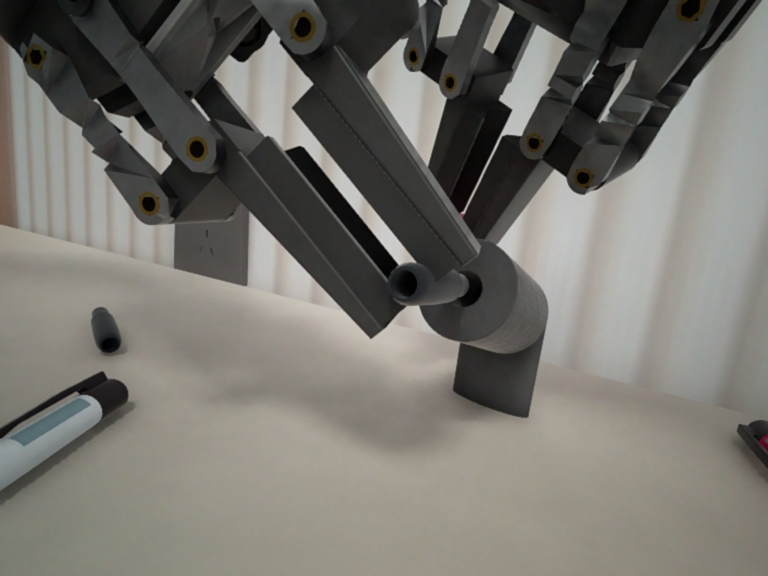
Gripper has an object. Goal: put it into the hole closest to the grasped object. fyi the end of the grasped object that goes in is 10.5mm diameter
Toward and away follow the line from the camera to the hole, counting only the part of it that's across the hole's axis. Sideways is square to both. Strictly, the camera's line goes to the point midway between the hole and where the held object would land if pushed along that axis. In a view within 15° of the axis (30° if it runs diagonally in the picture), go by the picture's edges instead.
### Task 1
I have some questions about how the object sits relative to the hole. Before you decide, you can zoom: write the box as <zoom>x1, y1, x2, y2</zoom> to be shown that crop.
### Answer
<zoom>410, 190, 540, 320</zoom>
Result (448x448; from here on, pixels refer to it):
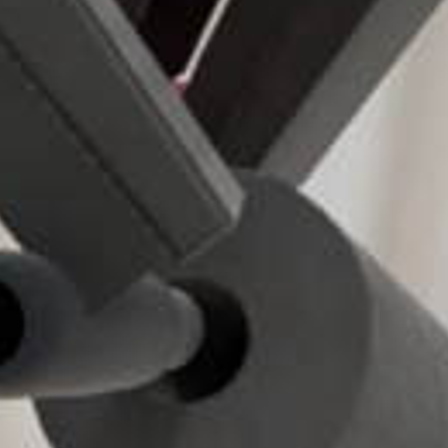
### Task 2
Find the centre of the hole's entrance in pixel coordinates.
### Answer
[187, 339]
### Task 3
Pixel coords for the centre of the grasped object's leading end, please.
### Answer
[161, 328]
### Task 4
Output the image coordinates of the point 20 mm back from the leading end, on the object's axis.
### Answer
[105, 327]
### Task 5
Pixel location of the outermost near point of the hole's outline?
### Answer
[240, 369]
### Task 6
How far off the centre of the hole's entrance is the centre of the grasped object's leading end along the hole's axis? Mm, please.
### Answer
5.0 mm
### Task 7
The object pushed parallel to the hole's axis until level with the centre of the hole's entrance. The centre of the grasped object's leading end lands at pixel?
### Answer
[181, 339]
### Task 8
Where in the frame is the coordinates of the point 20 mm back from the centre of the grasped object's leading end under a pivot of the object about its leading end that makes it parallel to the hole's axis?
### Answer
[72, 278]
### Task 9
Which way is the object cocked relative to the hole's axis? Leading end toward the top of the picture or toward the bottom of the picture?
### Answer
Up
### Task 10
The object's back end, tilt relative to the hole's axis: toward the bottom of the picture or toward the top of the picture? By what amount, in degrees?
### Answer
6° down
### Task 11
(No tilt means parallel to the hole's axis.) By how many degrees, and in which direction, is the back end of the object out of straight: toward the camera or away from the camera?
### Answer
14°, toward the camera
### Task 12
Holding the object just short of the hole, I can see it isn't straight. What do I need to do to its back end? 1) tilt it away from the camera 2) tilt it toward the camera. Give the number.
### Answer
1
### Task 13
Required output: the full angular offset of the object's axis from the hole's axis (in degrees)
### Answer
15
